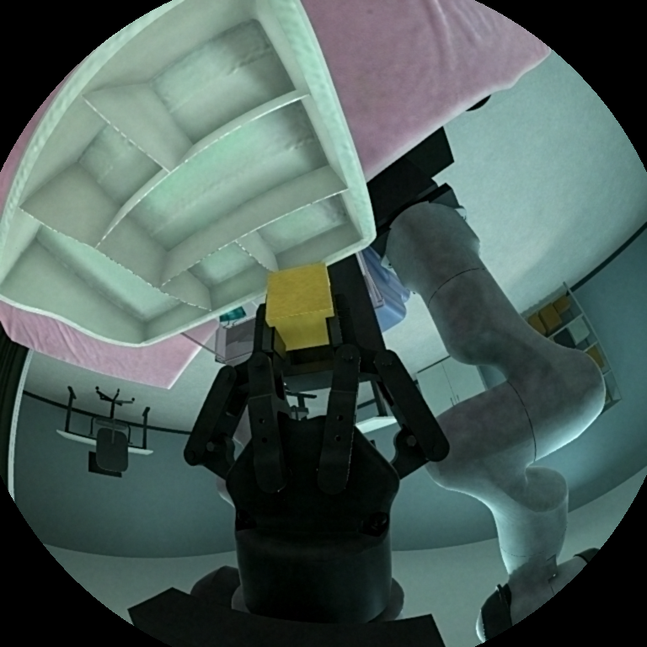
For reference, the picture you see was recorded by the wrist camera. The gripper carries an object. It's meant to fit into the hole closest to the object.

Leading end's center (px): x=309, y=323
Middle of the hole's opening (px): x=313, y=338
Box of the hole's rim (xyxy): [287, 314, 343, 365]
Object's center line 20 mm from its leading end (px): x=303, y=305
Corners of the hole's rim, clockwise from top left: x=287, y=321, x=334, y=314, x=343, y=357, x=290, y=365
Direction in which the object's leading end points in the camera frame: [0.15, 0.54, 0.83]
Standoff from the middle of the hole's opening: 20.0 mm
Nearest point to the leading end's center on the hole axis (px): x=310, y=323
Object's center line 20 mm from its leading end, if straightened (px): x=305, y=305
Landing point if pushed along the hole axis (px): x=313, y=338
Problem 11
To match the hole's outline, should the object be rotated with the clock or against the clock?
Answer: against
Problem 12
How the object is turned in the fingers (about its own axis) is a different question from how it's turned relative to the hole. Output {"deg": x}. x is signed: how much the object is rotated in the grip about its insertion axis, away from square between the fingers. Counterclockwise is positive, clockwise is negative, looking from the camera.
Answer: {"deg": 4}
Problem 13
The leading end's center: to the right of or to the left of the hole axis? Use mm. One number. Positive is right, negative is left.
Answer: -0.5
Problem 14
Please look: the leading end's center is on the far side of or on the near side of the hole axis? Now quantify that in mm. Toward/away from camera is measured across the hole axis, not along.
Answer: Far side, 0.3 mm
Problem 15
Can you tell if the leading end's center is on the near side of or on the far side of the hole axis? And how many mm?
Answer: Far side, 0.3 mm
